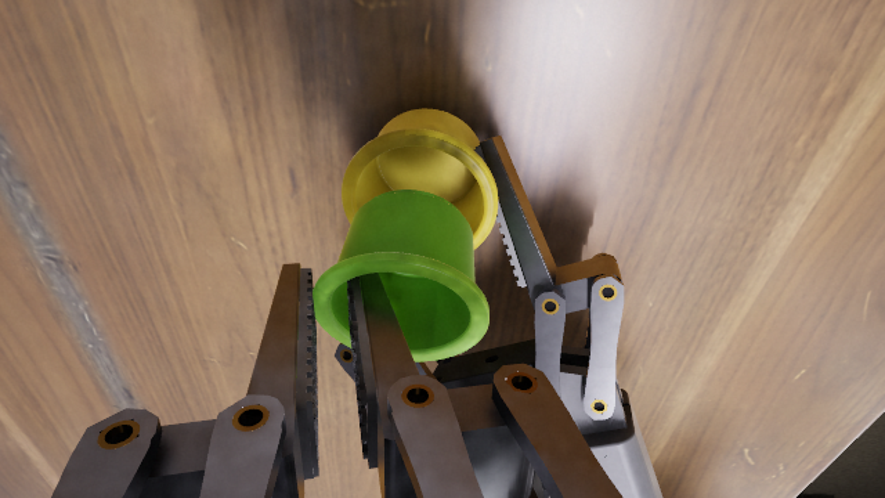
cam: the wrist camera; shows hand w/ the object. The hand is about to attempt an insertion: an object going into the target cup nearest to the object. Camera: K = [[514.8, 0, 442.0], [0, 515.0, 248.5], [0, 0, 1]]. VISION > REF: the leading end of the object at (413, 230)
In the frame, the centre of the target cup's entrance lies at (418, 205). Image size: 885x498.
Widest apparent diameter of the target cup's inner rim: 130 px
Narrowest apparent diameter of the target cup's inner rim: 107 px
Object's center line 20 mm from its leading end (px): (405, 278)
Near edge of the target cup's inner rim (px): (429, 147)
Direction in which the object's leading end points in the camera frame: [0.07, -0.75, 0.66]
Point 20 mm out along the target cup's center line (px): (411, 240)
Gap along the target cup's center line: 14.2 mm
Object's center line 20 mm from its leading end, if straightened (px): (405, 270)
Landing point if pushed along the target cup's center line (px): (417, 206)
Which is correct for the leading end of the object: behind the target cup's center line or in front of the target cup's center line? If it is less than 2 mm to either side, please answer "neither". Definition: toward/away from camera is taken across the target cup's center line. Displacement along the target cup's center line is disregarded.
neither
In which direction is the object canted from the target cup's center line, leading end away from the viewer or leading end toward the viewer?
Toward
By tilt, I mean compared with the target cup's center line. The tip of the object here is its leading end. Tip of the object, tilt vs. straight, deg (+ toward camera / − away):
10°
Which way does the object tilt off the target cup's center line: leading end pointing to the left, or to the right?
Left
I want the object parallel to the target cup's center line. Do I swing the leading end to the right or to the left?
Right
